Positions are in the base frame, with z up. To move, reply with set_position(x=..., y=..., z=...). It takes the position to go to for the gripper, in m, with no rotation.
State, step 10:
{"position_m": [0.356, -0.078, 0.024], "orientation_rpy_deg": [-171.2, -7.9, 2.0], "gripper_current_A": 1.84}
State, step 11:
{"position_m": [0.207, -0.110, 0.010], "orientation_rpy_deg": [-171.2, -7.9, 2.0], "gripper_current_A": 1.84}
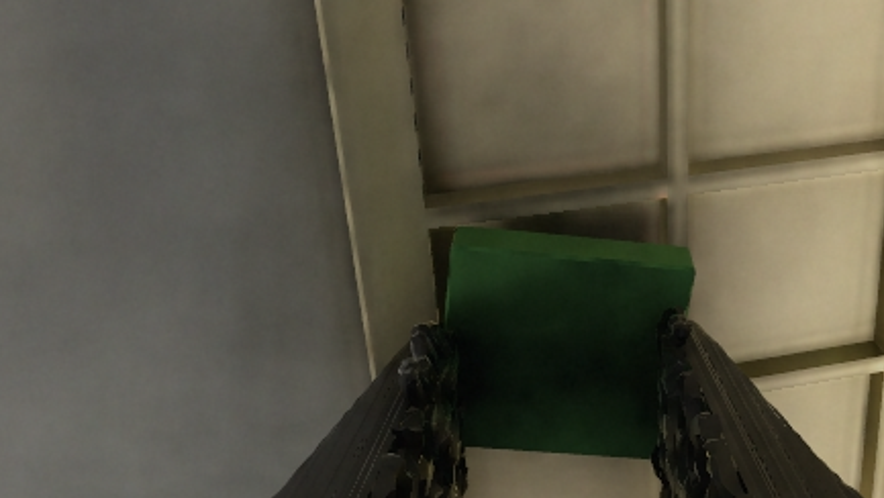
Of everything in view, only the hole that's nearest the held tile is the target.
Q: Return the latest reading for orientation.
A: [-171.2, -7.9, 2.0]
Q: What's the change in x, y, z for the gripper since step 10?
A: [-0.149, -0.032, -0.014]
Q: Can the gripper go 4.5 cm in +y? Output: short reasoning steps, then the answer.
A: Now at [0.207, -0.110, 0.010]
Move by [0.000, 0.045, 0.000]
x: 0.207 + 0.000 = 0.207
y: -0.110 + 0.045 = -0.065
z: 0.010 + 0.000 = 0.010
Answer: set_position(x=0.207, y=-0.065, z=0.010)
